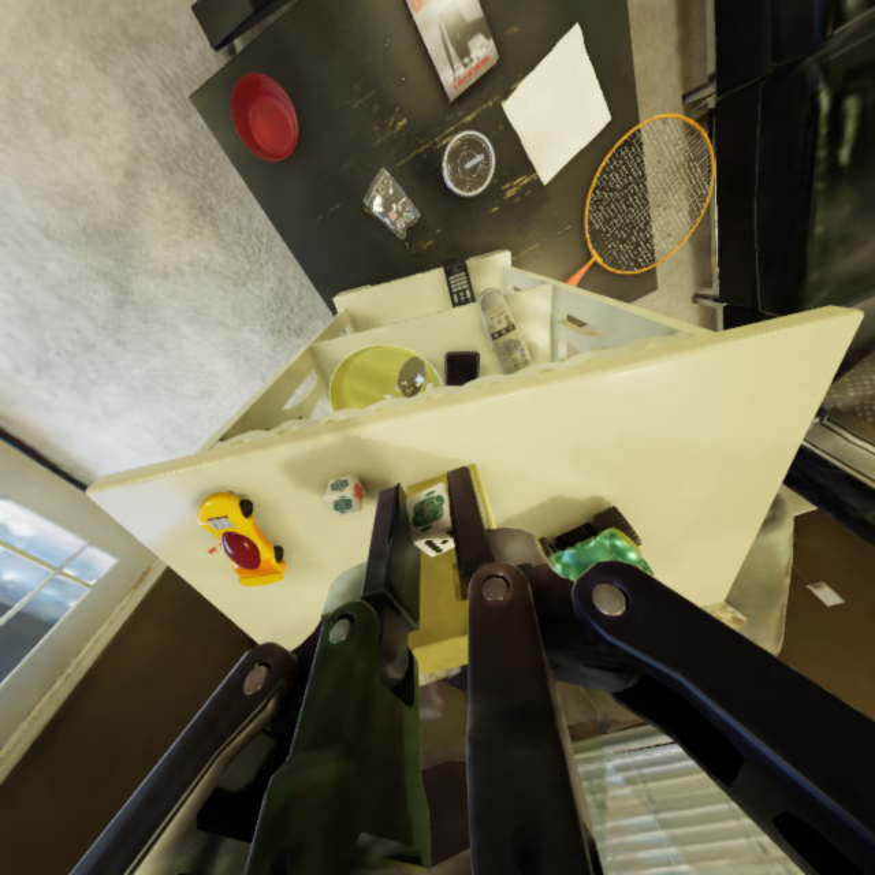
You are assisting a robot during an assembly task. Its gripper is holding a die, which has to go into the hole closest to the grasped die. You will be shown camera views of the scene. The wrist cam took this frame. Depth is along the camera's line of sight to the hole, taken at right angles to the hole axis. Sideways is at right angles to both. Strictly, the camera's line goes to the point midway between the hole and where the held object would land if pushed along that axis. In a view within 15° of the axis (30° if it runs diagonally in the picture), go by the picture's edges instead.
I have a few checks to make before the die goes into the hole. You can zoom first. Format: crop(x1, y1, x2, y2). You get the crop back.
crop(380, 480, 550, 650)
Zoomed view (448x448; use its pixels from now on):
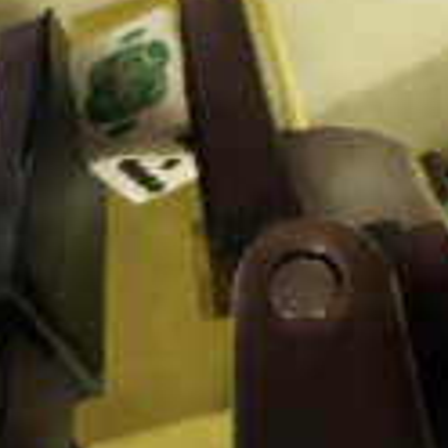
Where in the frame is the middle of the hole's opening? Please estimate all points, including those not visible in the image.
(245,255)
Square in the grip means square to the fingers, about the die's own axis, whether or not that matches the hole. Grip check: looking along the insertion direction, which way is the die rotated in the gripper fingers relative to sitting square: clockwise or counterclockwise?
Counterclockwise
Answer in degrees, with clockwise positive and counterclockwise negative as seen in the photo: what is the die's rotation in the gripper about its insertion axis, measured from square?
-9.3°
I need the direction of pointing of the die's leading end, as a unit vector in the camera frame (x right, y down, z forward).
[0.33, 0.56, 0.76]
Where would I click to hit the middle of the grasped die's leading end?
(172,127)
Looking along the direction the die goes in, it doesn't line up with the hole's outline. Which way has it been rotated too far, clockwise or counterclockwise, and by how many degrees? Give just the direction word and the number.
counterclockwise 7.0
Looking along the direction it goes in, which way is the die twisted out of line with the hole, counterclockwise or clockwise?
It's twisted 7.0° counterclockwise out of line.
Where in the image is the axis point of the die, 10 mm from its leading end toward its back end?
(146,99)
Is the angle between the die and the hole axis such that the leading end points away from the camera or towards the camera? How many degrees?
17.7° away
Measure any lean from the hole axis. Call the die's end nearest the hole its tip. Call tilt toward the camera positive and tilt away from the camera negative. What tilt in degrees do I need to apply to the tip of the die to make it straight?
+17.7°
